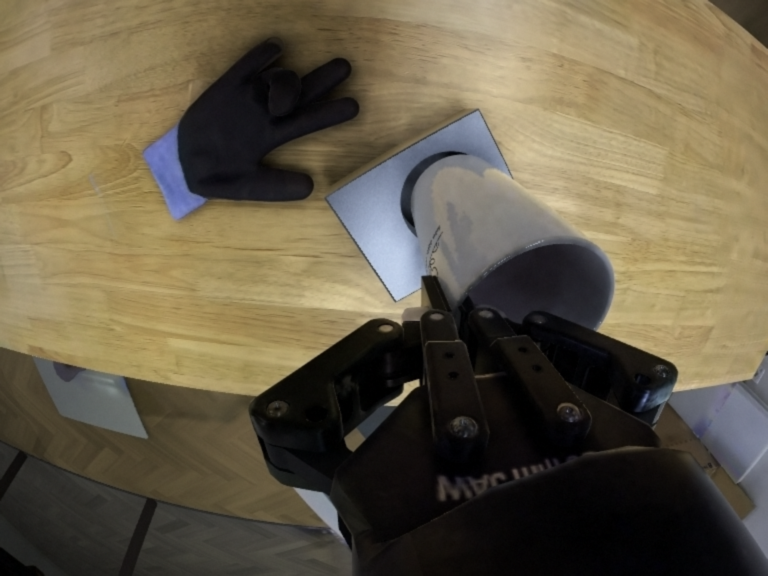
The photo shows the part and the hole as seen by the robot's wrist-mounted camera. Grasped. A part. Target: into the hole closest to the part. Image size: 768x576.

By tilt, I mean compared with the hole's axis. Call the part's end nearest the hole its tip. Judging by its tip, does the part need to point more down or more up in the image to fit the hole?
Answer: down
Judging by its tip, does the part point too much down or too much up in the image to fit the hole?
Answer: up
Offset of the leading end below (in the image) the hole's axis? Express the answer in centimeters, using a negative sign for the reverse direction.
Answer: -0.3
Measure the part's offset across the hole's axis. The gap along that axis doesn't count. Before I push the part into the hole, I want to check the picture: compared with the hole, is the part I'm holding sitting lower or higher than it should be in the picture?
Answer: higher
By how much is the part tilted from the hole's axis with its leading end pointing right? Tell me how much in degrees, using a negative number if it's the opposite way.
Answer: -4
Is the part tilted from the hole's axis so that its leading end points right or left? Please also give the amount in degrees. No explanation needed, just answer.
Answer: left, 4°
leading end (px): (457, 199)
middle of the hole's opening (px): (450, 201)
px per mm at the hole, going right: 1.3
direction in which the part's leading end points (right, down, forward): [-0.12, -0.60, 0.79]
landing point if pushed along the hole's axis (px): (455, 197)
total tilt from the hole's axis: 11°
